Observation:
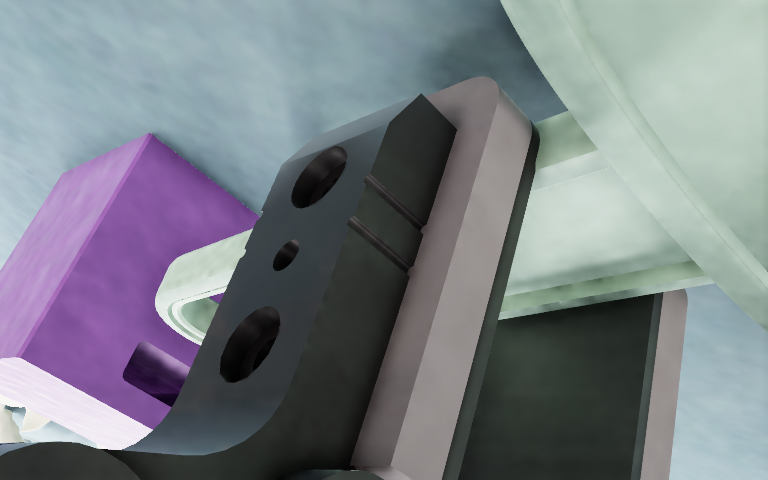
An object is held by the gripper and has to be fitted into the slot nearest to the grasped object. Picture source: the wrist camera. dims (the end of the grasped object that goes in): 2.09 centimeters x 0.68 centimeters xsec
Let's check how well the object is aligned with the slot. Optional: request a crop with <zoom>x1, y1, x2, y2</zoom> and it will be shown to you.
<zoom>0, 90, 380, 470</zoom>
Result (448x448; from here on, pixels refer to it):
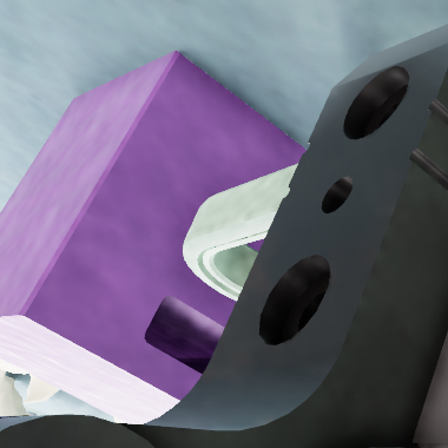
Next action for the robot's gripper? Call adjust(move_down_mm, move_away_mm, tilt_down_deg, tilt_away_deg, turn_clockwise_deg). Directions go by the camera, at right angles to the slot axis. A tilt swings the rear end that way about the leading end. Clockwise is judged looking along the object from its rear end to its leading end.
adjust(11.0, 7.4, 5, -4, 1)
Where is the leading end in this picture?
(223, 269)
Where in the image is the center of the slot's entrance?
(214, 351)
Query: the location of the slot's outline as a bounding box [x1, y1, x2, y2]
[141, 292, 280, 407]
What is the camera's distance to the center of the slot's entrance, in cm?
15.2 cm
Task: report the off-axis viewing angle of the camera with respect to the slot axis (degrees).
29.0
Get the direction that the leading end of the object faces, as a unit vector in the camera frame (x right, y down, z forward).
[-0.71, 0.21, 0.67]
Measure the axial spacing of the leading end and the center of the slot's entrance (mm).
16.3
